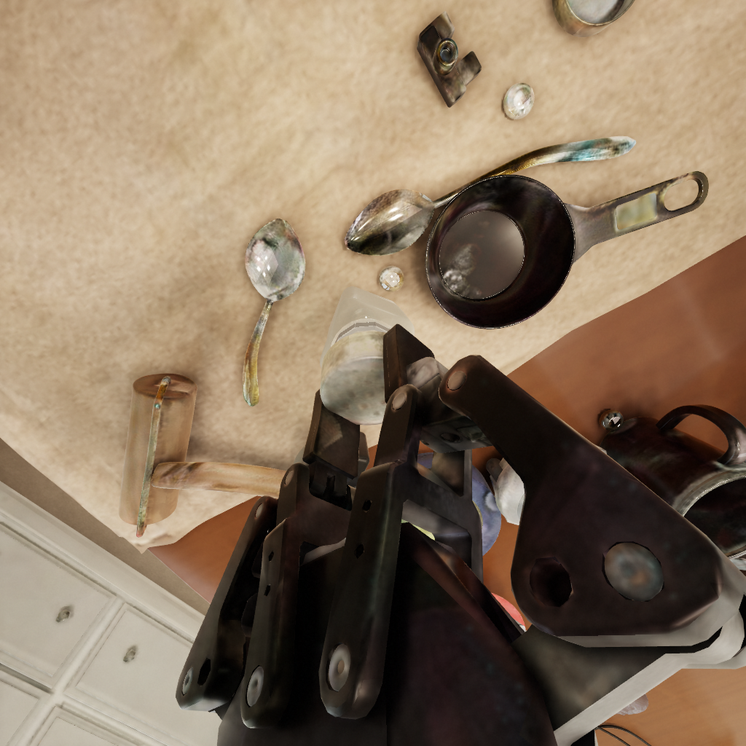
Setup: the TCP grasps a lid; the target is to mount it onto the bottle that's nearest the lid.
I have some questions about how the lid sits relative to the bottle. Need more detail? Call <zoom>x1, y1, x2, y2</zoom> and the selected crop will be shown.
<zoom>300, 280, 450, 430</zoom>
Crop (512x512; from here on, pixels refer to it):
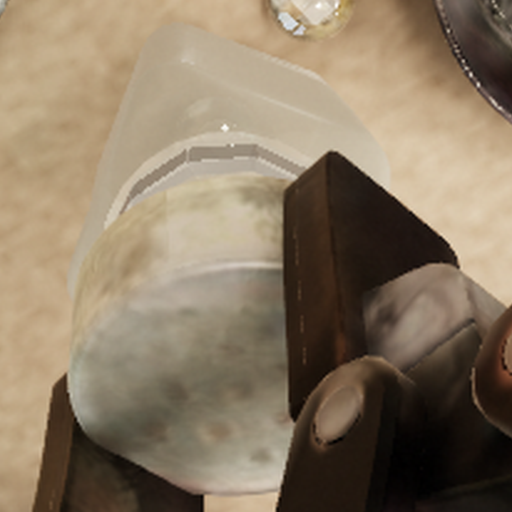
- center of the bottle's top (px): [231, 283]
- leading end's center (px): [235, 299]
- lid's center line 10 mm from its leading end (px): [239, 357]
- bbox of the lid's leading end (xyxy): [74, 170, 394, 405]
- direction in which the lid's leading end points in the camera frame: [-0.06, -0.71, 0.70]
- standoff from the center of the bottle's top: 11.5 mm
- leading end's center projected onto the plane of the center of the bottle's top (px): [233, 272]
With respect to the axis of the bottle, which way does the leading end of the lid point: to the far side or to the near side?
near side
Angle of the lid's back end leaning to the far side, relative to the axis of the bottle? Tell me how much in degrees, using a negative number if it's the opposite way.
26
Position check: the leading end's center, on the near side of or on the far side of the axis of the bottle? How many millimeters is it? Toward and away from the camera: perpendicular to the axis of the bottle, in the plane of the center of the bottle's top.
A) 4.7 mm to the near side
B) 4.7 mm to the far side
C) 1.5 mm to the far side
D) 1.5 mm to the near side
D
